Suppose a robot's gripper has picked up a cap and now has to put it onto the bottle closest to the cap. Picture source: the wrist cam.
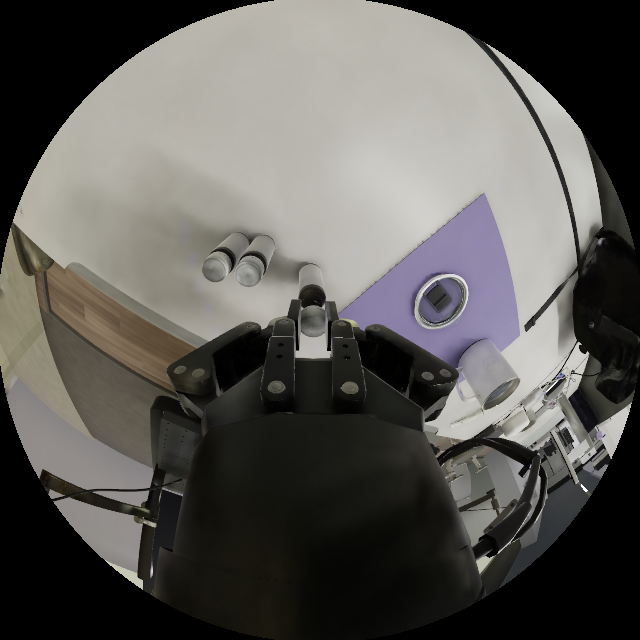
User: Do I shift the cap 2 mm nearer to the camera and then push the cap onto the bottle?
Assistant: Not yet. Tilt the cap's back end 3 deg to the right and 2 deg nearer to the camera, pivoting on its leading end. Then make that move, and guide it straight on.
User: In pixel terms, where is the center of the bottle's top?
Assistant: (312, 304)
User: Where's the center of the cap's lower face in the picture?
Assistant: (313, 316)
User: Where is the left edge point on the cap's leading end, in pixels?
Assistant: (299, 317)
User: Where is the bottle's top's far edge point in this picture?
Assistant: (313, 312)
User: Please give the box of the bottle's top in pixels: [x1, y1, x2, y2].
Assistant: [303, 296, 322, 312]
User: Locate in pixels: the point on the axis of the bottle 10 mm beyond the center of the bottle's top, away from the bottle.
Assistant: (313, 311)
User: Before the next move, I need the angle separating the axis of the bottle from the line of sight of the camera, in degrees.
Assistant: 31
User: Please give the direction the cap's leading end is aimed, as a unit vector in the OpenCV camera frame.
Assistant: [-0.01, -0.61, 0.79]
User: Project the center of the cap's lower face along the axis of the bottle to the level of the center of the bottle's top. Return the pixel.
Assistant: (312, 306)
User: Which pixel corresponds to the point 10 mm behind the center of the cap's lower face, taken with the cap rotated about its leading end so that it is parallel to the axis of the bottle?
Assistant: (314, 324)
